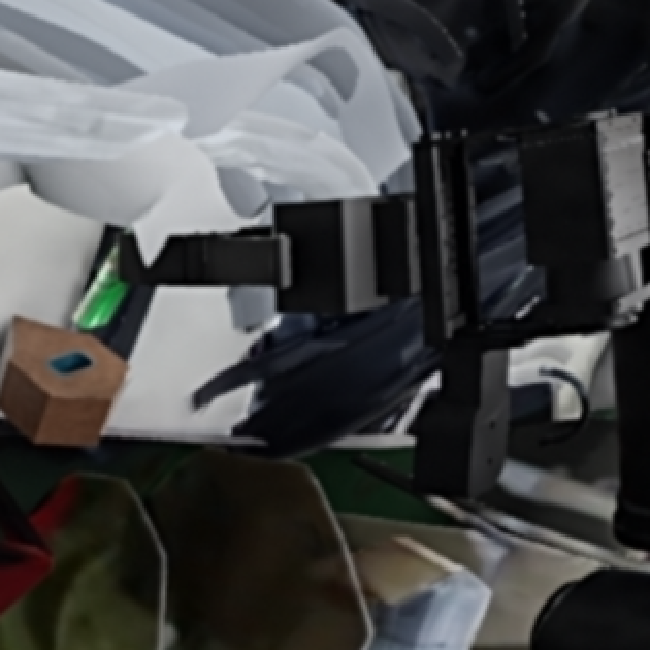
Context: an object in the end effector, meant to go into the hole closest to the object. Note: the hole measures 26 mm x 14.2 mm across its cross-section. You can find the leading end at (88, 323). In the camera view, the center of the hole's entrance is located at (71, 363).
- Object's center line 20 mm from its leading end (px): (103, 297)
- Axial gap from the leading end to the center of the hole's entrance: 3.07 cm
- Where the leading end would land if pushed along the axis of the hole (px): (75, 361)
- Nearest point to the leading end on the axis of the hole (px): (84, 324)
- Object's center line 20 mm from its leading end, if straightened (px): (96, 296)

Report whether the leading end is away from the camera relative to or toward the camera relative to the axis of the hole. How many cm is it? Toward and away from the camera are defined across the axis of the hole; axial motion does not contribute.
0.25 cm away

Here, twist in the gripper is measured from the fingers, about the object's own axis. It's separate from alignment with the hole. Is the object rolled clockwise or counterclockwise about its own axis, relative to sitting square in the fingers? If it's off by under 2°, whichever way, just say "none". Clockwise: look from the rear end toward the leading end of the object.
Counterclockwise

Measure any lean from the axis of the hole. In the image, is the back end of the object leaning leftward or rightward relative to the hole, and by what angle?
Rightward, 11°

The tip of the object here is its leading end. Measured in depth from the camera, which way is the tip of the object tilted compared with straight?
Toward the camera

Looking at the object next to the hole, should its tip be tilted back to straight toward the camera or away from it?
Its tip should be tilted back away from the camera.

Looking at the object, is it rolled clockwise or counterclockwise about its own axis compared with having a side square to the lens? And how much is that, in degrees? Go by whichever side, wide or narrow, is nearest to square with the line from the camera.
24° clockwise

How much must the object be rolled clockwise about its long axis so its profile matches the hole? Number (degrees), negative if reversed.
6
